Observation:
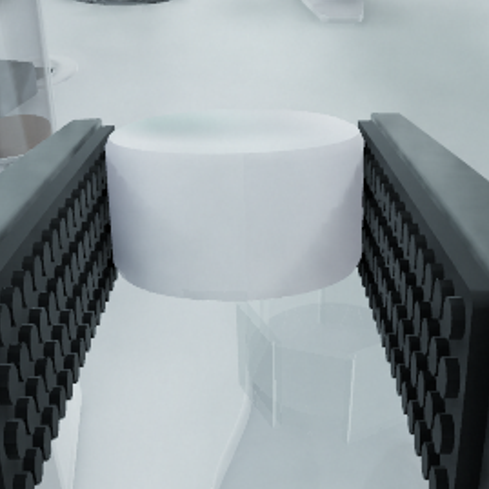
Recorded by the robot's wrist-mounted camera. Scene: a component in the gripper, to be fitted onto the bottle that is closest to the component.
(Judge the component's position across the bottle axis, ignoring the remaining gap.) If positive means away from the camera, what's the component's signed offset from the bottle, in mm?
-1.0 mm
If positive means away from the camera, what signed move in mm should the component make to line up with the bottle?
+1.0 mm
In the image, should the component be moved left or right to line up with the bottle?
Right
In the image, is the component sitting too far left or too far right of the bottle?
Left
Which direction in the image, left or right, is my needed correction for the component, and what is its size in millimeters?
Right, 13.5 mm
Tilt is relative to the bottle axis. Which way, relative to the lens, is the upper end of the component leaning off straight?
Away from the lens
